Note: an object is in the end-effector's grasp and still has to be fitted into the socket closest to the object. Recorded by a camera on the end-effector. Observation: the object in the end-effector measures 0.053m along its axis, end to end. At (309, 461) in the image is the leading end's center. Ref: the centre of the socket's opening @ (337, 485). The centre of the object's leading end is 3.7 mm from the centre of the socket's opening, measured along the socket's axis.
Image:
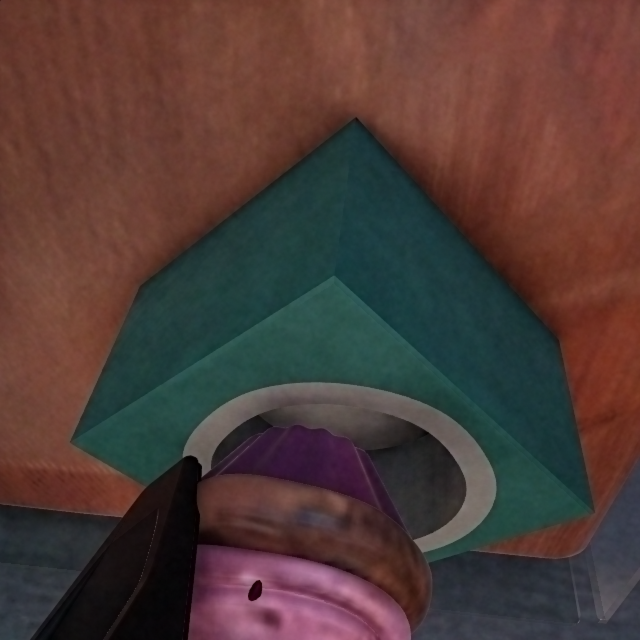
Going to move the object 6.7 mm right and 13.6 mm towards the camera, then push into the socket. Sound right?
Not yet. That move goes the wrong way. Swing the object's back end 3 degrees right, pivoting on its leading end. Move the object 6.7 mm right and 13.6 mm away from the camera. Then slide it straight in.
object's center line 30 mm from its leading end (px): (280, 605)
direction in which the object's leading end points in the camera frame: [0.16, -0.69, 0.71]
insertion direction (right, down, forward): [0.10, -0.69, 0.71]
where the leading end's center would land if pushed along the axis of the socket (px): (311, 446)
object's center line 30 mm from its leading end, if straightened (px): (289, 606)
